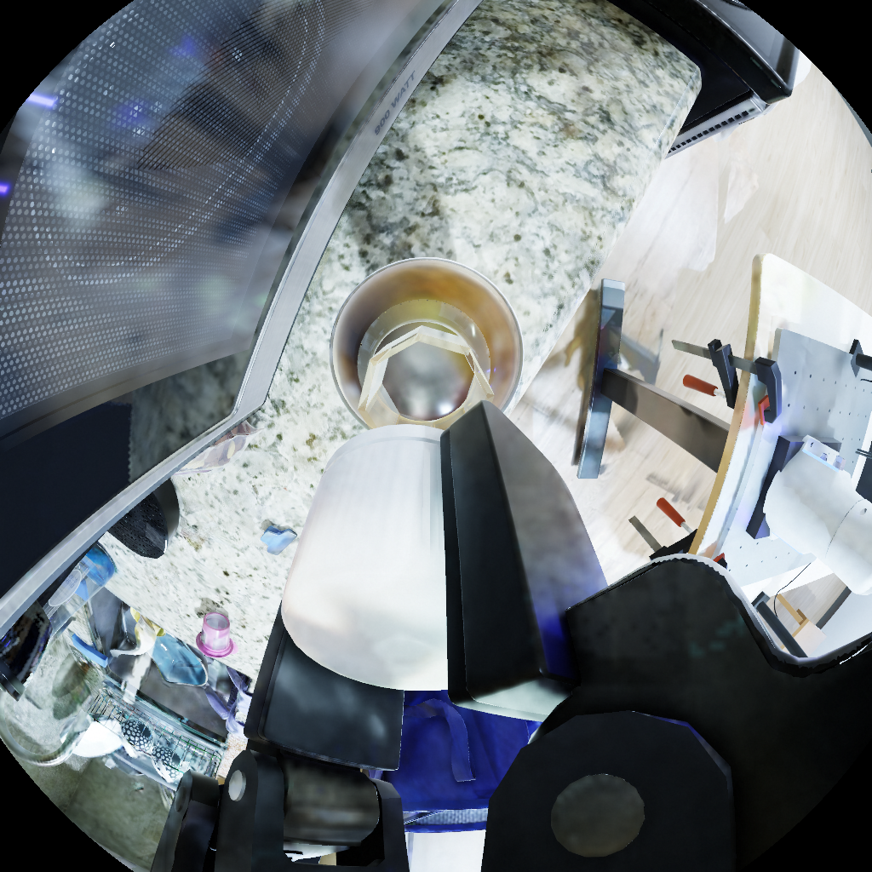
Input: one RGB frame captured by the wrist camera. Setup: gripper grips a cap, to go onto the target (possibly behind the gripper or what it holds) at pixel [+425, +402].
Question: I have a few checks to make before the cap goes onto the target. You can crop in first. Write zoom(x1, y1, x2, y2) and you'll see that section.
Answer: zoom(160, 240, 660, 740)
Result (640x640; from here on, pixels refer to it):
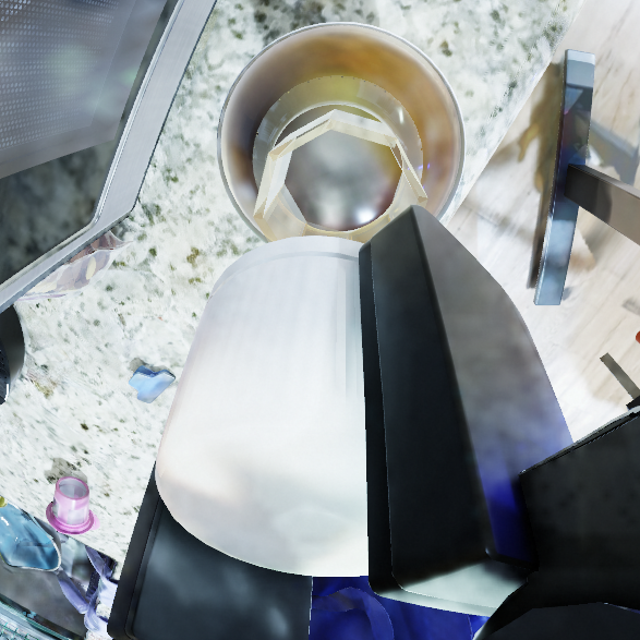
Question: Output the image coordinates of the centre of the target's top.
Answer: [340, 208]
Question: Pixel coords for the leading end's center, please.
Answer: [322, 342]
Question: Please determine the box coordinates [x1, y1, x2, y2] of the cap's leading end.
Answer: [204, 236, 443, 419]
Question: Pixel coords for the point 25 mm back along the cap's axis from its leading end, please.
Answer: [303, 522]
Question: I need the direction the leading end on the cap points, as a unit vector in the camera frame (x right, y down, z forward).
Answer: [0.02, -0.49, 0.87]
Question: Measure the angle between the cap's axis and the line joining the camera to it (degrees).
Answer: 41 degrees
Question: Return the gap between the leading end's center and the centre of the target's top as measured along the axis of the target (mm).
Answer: 14.0 mm
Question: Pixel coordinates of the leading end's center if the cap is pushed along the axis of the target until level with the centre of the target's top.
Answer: [327, 294]
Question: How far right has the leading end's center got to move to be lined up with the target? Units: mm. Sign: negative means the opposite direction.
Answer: 0.5
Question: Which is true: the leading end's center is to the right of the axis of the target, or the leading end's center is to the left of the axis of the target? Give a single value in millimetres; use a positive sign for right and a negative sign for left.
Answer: -0.5
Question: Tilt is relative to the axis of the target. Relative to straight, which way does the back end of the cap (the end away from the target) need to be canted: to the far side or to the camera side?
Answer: Camera side
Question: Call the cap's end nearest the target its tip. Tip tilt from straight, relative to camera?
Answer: 9° toward the camera.
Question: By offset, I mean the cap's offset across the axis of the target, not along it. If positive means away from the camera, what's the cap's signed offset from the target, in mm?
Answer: +13.7 mm
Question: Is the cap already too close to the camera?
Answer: No
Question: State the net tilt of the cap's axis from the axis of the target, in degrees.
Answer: 9 degrees
